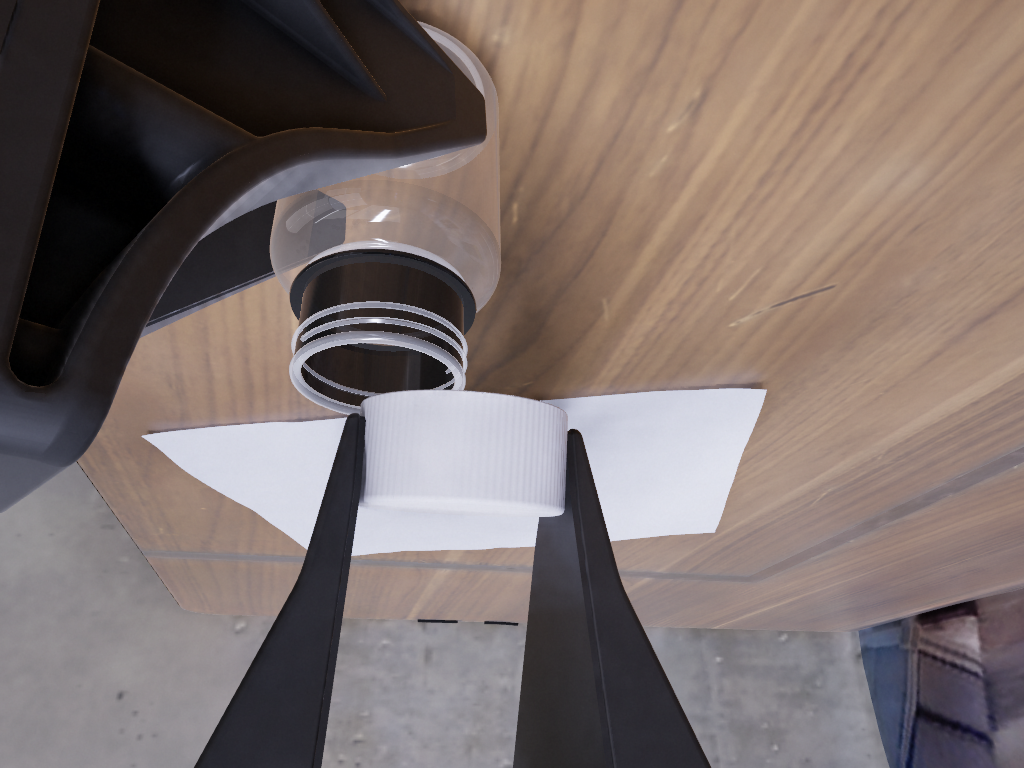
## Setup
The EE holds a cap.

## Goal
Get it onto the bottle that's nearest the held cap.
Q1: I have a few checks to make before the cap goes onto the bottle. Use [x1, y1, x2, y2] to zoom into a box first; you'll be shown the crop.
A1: [190, 80, 810, 700]
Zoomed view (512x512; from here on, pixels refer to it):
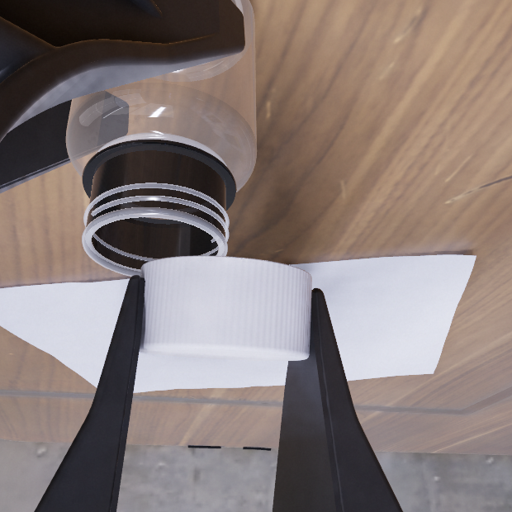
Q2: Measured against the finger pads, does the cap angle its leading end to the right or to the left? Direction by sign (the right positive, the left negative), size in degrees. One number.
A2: 1
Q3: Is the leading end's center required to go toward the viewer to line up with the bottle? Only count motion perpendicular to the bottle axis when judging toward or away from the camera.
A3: no
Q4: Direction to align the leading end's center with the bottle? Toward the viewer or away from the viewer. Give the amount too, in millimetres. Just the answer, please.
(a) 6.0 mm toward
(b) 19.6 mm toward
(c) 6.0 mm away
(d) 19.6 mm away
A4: c
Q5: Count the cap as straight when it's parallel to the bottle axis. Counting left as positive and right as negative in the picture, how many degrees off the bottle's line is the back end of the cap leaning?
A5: 2°
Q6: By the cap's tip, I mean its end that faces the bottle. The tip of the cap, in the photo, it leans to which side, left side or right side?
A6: right
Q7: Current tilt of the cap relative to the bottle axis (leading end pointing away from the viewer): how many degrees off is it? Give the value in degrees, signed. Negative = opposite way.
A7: -16
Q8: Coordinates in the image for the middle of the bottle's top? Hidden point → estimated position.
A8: (155,251)
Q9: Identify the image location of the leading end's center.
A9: (224,270)
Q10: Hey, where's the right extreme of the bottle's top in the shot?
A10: (227,255)
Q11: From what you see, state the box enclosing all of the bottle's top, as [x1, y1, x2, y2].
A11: [81, 213, 227, 282]
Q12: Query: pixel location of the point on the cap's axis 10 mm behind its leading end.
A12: (221,316)
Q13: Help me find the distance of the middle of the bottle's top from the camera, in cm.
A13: 14.0 cm
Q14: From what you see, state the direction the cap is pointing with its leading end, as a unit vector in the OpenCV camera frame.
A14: [0.05, -0.97, 0.23]
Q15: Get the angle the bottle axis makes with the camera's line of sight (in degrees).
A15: 62°
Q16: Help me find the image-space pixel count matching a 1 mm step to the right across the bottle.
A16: 4.4
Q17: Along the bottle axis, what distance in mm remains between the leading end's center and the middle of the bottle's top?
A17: 7.1 mm
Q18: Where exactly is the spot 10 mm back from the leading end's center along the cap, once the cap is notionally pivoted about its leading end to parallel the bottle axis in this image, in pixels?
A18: (223,313)
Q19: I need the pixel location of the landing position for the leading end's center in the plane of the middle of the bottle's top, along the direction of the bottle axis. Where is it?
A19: (224,242)
